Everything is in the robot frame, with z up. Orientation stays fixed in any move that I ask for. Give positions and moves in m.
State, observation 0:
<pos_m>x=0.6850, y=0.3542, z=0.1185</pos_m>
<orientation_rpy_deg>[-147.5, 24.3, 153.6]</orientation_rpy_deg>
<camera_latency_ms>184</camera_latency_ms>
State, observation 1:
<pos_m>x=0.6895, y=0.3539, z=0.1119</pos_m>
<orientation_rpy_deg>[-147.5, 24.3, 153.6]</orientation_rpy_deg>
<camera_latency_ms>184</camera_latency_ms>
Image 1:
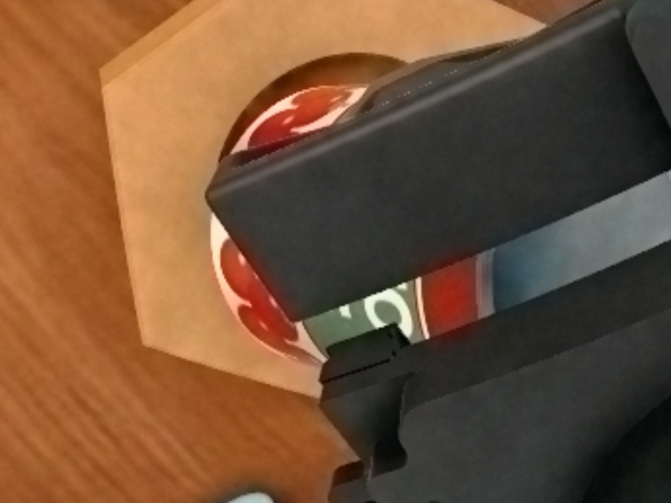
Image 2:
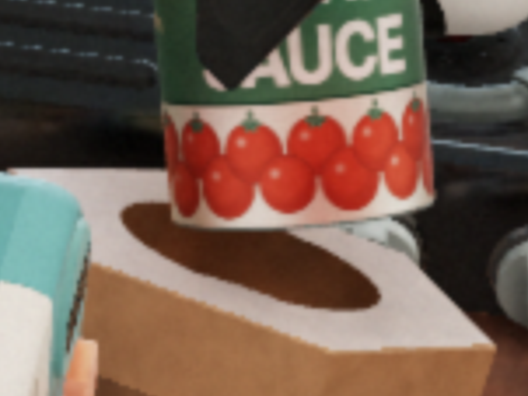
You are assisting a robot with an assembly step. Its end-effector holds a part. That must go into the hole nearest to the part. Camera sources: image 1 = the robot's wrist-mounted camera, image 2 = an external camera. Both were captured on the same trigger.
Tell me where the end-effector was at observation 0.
x=0.6850, y=0.3542, z=0.1185
